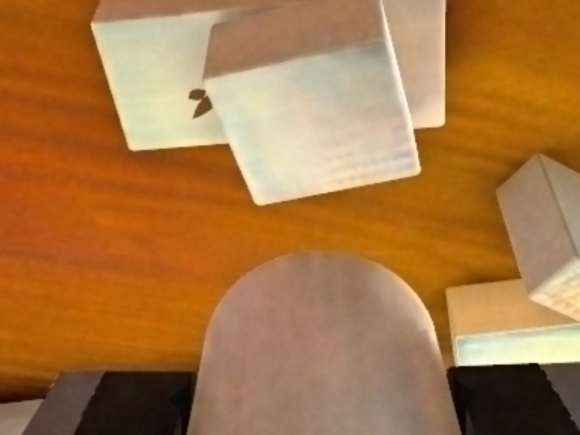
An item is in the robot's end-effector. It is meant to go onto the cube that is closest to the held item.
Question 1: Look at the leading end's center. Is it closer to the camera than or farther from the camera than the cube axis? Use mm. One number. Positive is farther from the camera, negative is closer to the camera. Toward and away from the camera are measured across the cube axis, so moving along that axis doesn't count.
4.7
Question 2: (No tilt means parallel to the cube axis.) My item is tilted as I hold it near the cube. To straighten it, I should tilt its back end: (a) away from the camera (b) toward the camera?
a
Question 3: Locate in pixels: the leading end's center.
(320, 352)
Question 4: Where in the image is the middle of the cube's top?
(316, 130)
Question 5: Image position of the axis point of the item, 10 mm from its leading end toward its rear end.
(322, 414)
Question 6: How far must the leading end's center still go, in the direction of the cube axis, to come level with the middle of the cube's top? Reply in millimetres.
35.6 mm
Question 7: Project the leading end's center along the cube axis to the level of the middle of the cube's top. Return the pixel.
(314, 151)
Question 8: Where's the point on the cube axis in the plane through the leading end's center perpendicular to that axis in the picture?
(323, 329)
